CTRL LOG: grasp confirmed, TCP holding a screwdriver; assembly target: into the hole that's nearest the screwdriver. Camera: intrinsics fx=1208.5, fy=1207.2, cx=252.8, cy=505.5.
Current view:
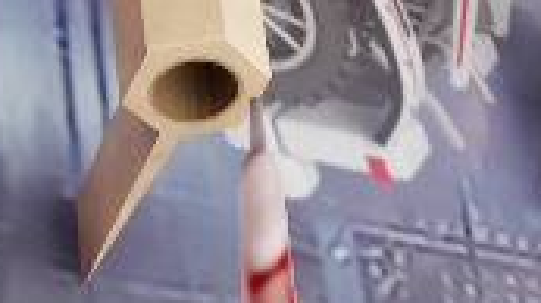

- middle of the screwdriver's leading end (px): x=255, y=99
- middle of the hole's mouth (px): x=195, y=91
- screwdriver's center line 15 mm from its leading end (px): x=261, y=196
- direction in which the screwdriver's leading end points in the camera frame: [-0.05, -0.90, 0.43]
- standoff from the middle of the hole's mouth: 2.2 mm
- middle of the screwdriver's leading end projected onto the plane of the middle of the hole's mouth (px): x=253, y=85
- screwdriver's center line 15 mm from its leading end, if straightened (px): x=271, y=201
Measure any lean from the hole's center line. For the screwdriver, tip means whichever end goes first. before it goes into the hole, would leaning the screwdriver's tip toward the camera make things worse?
no
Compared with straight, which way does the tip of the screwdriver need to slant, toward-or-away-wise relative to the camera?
Toward the camera
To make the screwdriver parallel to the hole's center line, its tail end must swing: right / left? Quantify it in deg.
4° right
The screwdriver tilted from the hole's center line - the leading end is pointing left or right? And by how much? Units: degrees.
4° right
